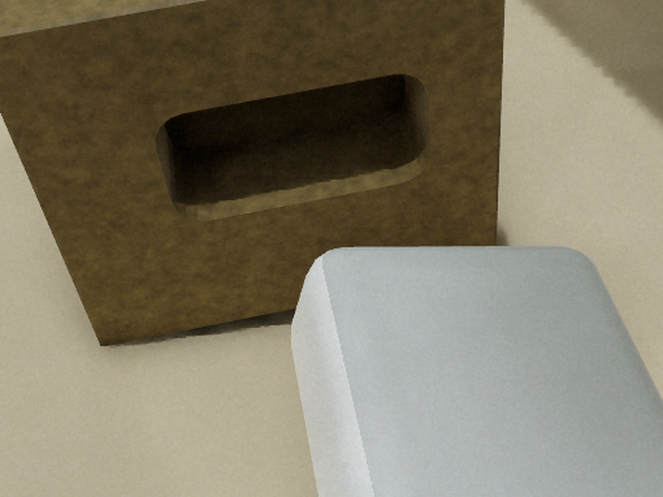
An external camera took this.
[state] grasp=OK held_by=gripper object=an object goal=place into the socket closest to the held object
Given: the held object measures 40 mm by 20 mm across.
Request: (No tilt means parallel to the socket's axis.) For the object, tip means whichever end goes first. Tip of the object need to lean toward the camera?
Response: No

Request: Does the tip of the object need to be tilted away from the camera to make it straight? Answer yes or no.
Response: yes

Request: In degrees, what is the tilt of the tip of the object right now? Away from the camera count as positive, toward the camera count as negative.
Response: -4°

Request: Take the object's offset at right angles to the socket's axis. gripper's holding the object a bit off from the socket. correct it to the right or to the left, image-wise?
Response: to the left

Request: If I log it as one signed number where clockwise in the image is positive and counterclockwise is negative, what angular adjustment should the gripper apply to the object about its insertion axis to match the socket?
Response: -17°

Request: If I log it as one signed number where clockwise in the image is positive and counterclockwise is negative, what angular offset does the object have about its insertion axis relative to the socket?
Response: 17°
